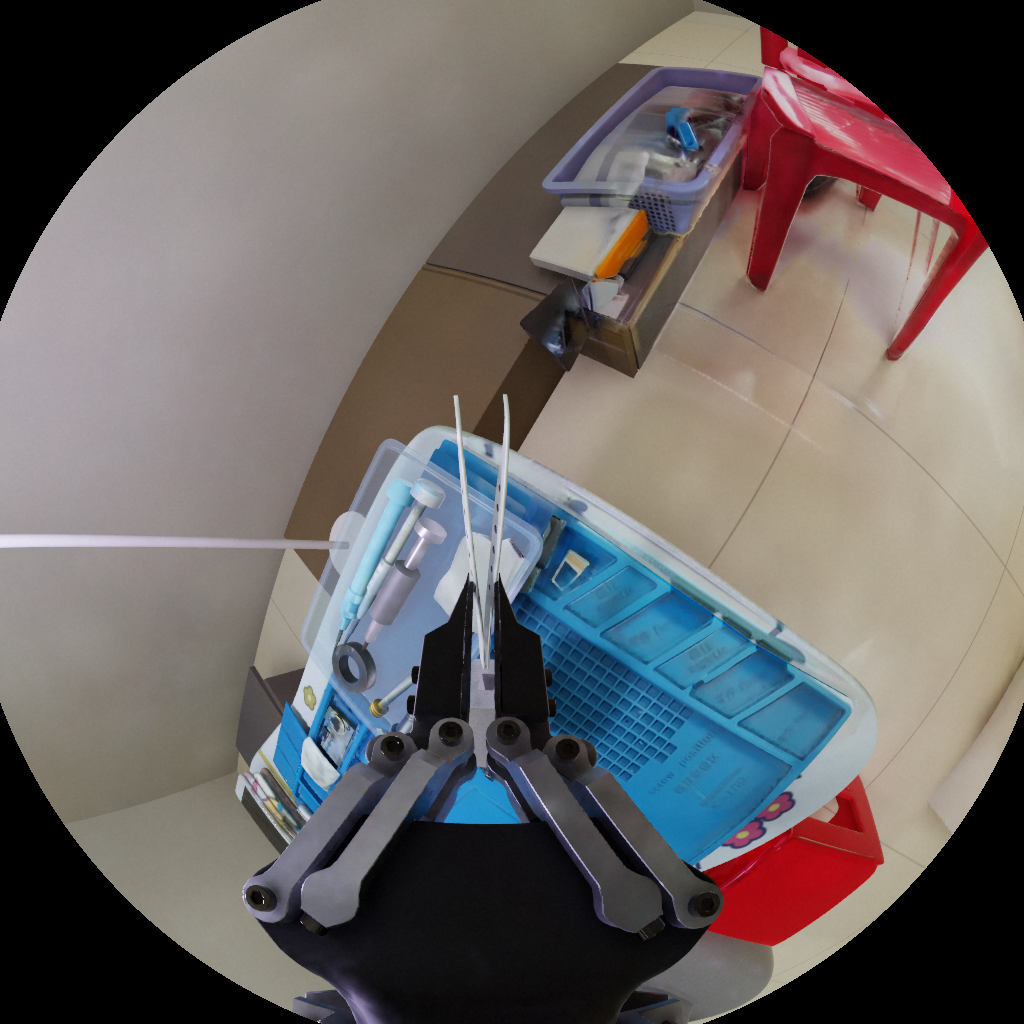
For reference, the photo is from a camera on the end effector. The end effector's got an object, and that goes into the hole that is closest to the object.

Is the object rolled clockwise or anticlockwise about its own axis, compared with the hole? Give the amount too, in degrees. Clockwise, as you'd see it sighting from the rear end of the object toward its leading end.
anticlockwise, 23°

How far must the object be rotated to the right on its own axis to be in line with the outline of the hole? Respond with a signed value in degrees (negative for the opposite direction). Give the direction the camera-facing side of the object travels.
-23

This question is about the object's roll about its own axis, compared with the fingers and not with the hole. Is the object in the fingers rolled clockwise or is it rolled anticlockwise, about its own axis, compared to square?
anticlockwise

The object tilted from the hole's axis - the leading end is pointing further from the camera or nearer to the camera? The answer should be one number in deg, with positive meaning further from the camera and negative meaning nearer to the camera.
10

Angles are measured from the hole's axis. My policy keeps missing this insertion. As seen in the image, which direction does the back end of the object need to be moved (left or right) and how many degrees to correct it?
Left, 6 degrees

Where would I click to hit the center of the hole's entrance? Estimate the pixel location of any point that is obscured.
[487, 681]

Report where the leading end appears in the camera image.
[484, 662]

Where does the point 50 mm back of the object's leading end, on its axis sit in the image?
[483, 570]

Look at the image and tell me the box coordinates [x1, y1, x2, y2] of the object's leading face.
[479, 656, 489, 669]

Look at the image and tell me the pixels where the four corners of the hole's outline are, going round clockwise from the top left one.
[482, 673], [497, 674], [493, 690], [476, 689]

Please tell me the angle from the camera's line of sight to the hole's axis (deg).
48°

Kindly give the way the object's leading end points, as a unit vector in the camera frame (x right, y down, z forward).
[-0.04, 0.90, 0.44]

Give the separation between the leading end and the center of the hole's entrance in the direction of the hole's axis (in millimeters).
11.6 mm

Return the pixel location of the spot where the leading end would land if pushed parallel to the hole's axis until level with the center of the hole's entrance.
[488, 681]
